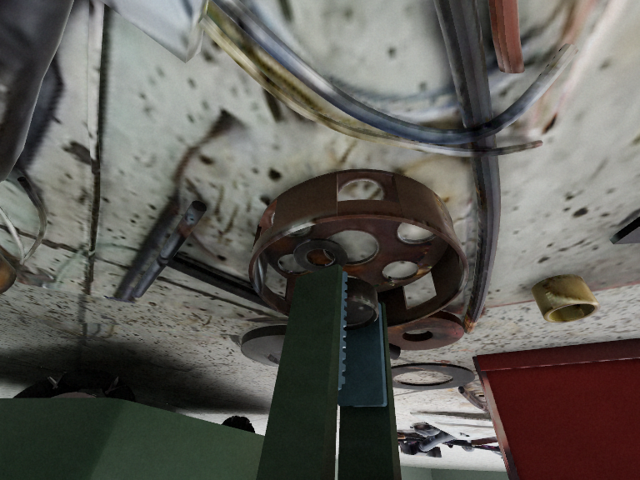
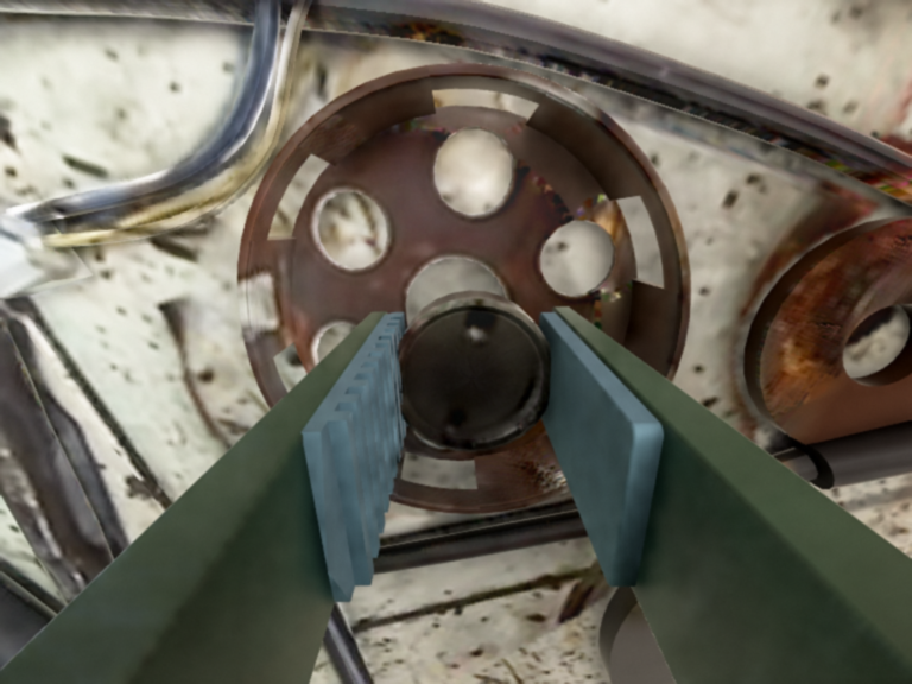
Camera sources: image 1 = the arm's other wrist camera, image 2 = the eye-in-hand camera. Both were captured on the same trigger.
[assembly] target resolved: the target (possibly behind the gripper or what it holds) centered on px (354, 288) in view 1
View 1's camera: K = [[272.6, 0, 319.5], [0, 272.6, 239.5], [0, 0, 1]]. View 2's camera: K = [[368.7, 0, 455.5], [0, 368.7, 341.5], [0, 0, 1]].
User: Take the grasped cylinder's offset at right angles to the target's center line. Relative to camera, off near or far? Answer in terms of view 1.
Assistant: Far
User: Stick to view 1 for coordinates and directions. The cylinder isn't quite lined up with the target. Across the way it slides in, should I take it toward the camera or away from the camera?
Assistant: toward
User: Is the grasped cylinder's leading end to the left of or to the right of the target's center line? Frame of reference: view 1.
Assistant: Left
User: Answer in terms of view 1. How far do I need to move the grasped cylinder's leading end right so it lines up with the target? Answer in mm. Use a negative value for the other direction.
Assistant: 5.5
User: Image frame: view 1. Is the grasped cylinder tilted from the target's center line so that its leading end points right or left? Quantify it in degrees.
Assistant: 0°
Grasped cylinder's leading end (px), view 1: [343, 294]
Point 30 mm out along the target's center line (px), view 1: [356, 352]
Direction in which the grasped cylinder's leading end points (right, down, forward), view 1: [0.05, -0.76, 0.65]
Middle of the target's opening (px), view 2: [463, 329]
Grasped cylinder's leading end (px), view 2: [470, 362]
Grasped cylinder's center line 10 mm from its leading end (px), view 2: [471, 379]
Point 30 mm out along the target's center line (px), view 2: [466, 385]
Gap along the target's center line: 0.8 mm
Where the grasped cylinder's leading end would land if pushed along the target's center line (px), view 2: [470, 360]
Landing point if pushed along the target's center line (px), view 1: [343, 293]
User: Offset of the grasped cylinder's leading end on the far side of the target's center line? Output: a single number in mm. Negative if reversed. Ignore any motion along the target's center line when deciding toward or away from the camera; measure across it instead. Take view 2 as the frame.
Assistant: 7.4
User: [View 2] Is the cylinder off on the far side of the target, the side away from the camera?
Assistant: Yes
